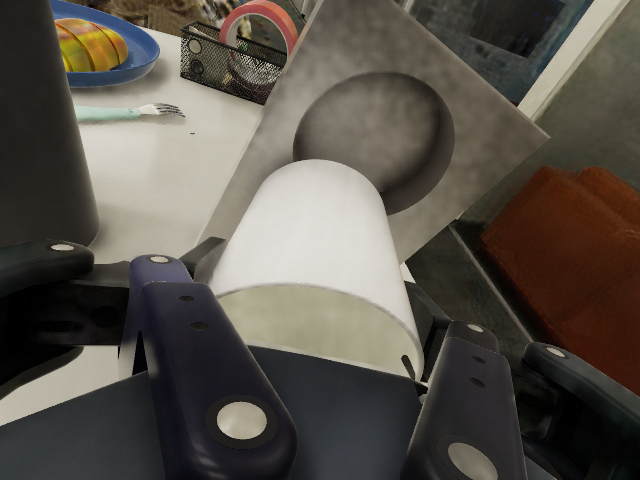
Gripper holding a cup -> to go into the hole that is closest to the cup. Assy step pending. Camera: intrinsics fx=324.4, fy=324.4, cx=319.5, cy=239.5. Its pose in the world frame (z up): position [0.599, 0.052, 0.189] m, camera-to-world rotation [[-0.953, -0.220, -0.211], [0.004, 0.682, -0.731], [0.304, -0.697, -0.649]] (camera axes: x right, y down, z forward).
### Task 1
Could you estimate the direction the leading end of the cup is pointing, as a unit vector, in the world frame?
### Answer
[-0.10, -0.99, -0.08]

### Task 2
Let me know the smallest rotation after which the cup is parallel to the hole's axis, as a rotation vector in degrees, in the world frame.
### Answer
[-4, 0, 6]

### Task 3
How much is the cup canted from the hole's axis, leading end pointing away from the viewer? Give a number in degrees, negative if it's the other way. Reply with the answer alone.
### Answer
6

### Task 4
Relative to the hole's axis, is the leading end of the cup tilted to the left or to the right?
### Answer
right

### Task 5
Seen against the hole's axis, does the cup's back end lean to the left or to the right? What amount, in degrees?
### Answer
left, 3°

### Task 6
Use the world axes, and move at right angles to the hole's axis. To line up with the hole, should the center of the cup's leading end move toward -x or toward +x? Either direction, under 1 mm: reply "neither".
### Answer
-x

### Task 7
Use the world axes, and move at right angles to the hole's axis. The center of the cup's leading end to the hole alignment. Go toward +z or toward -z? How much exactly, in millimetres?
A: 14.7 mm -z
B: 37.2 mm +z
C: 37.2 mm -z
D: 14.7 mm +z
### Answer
B

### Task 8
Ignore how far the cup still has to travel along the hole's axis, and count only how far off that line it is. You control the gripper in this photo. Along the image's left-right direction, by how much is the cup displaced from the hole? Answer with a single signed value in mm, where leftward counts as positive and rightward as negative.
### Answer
+28.0 mm

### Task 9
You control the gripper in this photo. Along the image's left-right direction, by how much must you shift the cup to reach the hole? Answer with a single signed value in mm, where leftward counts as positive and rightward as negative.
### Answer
-28.0 mm

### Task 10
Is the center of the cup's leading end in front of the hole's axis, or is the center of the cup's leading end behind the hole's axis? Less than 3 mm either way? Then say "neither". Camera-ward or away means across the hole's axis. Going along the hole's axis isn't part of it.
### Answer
behind

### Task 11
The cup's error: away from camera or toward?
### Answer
Away from the camera.
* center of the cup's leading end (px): [318, 220]
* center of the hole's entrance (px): [372, 157]
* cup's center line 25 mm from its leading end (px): [314, 252]
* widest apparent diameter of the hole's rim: 166 px
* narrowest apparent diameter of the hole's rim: 143 px
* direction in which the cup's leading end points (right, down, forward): [0.07, -0.60, 0.79]
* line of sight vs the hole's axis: 30°
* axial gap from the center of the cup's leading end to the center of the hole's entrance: 6.3 mm
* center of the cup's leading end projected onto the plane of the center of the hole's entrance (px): [318, 213]
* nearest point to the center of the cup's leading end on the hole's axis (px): [374, 164]
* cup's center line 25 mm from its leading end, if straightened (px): [318, 257]
